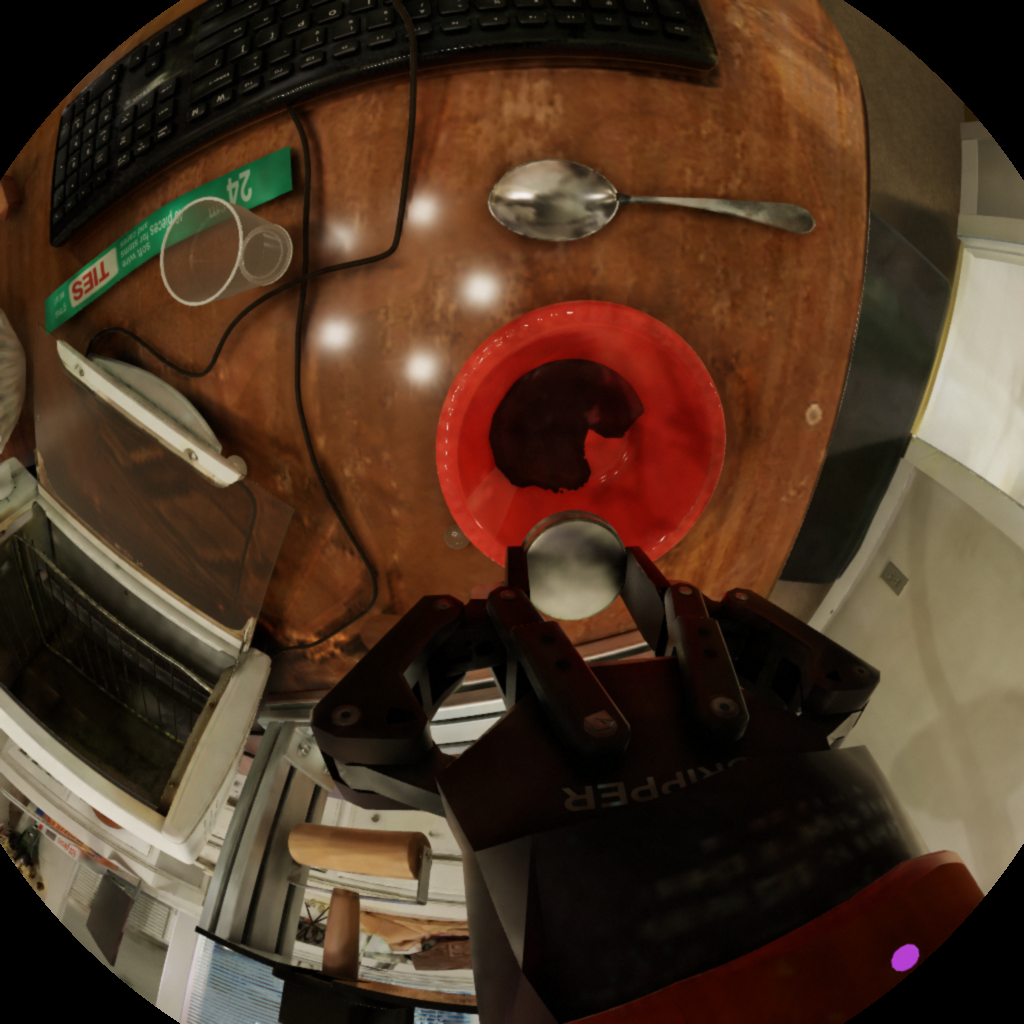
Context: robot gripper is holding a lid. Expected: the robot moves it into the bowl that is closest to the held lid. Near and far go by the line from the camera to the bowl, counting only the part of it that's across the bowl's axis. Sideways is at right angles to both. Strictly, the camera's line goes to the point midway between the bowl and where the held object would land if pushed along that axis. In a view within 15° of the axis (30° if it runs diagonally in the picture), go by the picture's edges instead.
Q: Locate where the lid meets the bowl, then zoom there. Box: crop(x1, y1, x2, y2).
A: crop(400, 150, 1020, 770)
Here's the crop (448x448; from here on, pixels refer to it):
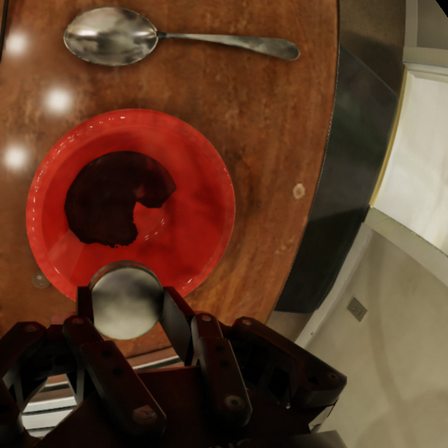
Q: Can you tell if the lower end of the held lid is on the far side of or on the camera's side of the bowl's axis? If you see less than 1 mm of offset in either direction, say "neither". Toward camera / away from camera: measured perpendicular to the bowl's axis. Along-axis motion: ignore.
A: far side
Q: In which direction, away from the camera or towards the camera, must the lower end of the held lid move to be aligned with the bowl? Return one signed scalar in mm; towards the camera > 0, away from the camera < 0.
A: 21.8
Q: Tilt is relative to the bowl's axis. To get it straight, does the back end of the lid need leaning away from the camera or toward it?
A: Away from the camera
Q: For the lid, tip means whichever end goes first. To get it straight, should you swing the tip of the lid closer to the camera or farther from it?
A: closer
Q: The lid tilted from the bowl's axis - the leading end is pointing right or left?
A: left
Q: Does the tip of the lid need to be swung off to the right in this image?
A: Yes.
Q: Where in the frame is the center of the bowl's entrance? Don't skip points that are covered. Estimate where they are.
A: [138, 225]
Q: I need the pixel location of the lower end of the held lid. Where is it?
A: [123, 298]
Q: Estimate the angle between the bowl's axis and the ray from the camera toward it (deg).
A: 25
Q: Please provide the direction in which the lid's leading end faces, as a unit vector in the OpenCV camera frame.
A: [-0.03, -0.21, 0.98]
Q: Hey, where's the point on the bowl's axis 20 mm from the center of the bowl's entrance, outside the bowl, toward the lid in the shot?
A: [144, 238]
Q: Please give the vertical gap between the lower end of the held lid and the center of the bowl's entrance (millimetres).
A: 40.6
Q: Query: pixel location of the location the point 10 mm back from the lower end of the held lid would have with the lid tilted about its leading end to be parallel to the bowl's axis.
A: [126, 309]
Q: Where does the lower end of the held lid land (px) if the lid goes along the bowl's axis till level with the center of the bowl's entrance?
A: [116, 263]
